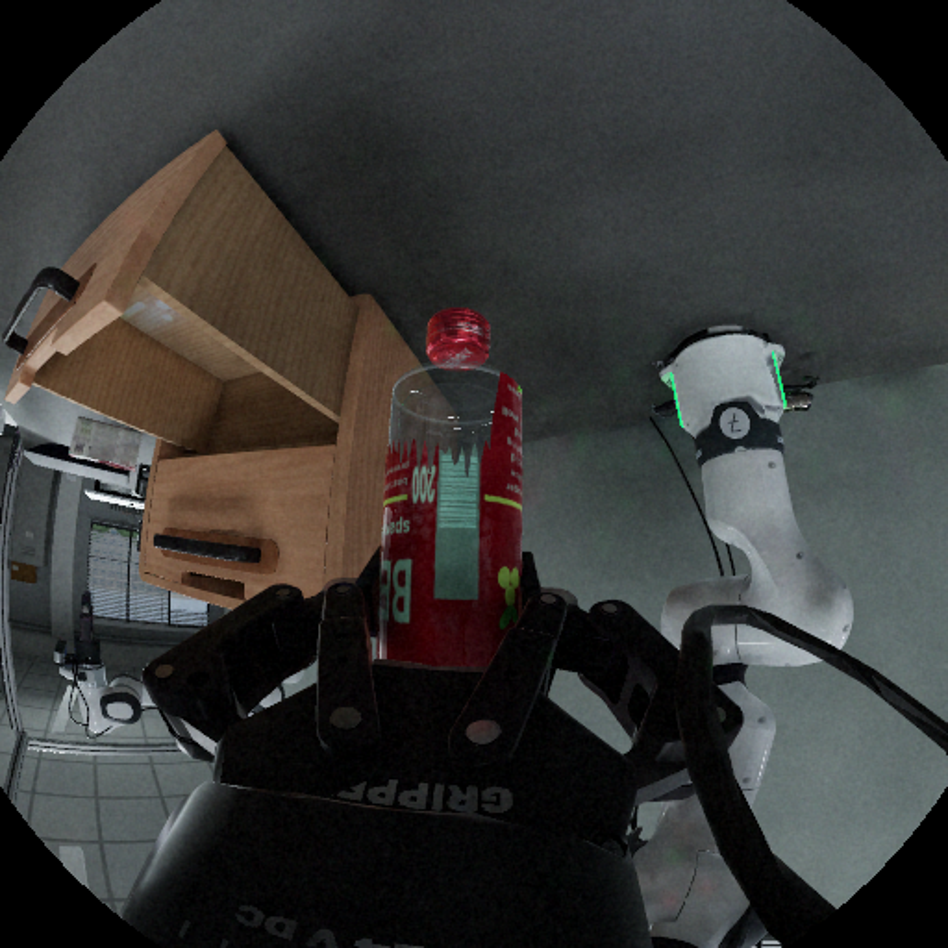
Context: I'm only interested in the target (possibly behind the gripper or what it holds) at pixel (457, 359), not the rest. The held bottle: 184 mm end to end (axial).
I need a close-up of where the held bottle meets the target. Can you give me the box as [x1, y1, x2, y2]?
[290, 280, 580, 570]
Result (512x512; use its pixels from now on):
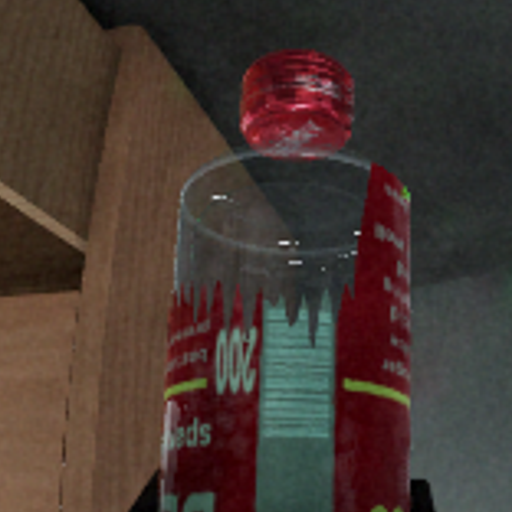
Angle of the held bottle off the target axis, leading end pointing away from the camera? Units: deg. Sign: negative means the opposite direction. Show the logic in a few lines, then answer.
If it were straight, the held bottle would be seen about 64° from end-on
It's seen about 61° from end-on
Its tail end leans 64 - 61 = 3° toward the camera, so its leading end points away from the camera
Final answer: 3
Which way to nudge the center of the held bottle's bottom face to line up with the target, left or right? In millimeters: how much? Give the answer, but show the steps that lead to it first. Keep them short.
Leading end at (294, 193), target at (295, 140)
Gap along the axis ≈ 14.2 mm
Pushed straight on, it lands at (297, 142)
Its miss has a component of 1.9 px right
Scale that way ≈ 4.08 px/mm
Offset = 1.9 / 4.08 = 0.5 mm
Final answer: left, 0.5 mm
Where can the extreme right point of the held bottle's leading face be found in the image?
(398, 198)
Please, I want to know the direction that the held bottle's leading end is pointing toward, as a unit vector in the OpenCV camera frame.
[0.02, -0.96, 0.29]
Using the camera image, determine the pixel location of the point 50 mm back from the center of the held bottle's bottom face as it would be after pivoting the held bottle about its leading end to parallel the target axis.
(286, 401)
